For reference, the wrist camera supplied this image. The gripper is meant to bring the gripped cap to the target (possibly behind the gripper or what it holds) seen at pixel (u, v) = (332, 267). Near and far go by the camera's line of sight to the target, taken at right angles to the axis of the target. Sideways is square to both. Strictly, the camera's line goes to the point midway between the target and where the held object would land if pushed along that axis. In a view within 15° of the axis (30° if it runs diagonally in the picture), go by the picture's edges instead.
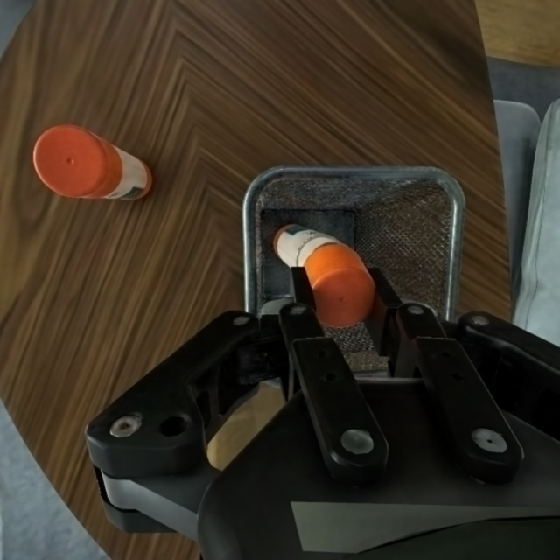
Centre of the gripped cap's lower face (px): (332, 273)
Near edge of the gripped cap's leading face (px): (306, 258)
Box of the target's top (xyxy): [307, 241, 357, 292]
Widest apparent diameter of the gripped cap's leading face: 63 px
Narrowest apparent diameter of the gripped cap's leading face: 55 px
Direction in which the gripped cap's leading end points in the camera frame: [-0.05, -0.44, 0.90]
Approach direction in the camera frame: [-0.16, -0.20, 0.97]
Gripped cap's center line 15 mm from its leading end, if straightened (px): (342, 279)
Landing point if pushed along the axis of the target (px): (328, 271)
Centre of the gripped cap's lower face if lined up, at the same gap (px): (335, 269)
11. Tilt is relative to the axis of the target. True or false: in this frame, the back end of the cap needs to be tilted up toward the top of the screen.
True
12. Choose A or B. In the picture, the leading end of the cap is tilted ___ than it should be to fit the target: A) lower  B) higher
B
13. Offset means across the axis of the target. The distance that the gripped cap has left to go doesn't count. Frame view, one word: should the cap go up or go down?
up
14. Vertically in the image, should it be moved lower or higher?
Higher
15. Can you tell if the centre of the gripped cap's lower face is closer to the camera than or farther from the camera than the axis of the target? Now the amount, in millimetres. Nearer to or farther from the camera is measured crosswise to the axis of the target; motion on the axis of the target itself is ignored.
0.5 mm closer
